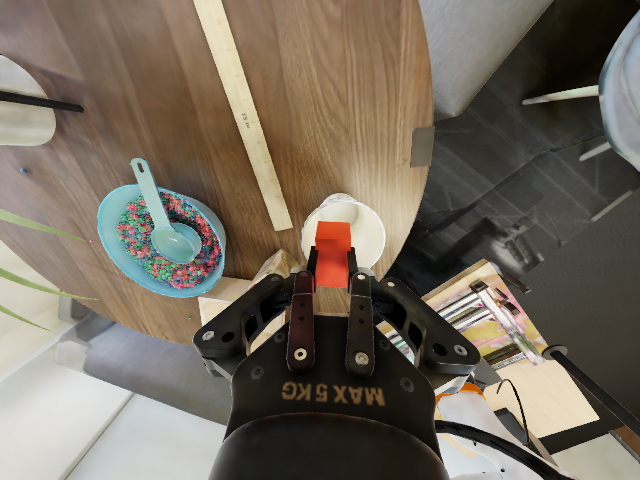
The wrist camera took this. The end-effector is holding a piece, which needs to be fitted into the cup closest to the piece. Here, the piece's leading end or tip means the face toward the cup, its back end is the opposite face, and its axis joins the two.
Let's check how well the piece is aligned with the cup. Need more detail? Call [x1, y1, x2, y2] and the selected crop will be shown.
[250, 170, 430, 350]
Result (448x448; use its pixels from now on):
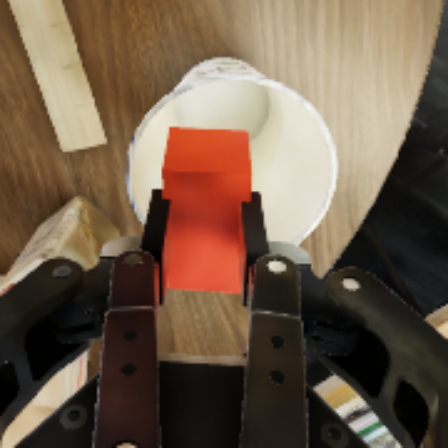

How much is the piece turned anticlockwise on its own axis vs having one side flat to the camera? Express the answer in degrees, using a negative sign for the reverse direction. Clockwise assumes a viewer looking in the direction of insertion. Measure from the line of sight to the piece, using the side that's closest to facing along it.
1

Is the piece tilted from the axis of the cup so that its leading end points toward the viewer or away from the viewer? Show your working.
Leading end at (207, 189)
20 mm back along its center line: (206, 221)
If it were straight, that would be at (207, 212)
The difference has a component of 9.2 px away from the viewer
At about 2.39 px/mm, that's 9.2 / 2.39 = 3.8 mm
Its back end leans asin(3.8 / 20) = 11° that way, so its leading end points toward the viewer
So: toward

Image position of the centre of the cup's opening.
(230, 178)

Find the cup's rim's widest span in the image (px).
200 px

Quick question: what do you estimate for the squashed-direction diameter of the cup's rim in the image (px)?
181 px

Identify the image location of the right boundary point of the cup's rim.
(332, 173)

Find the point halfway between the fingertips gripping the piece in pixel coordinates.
(206, 212)

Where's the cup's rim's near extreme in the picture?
(225, 80)

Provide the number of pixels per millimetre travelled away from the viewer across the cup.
2.2

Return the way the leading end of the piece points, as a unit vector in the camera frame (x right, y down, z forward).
[0.07, -0.57, 0.82]

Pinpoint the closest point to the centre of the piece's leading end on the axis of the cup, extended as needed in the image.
(231, 188)

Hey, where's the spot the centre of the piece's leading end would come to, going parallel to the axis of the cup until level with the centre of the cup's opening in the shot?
(207, 179)
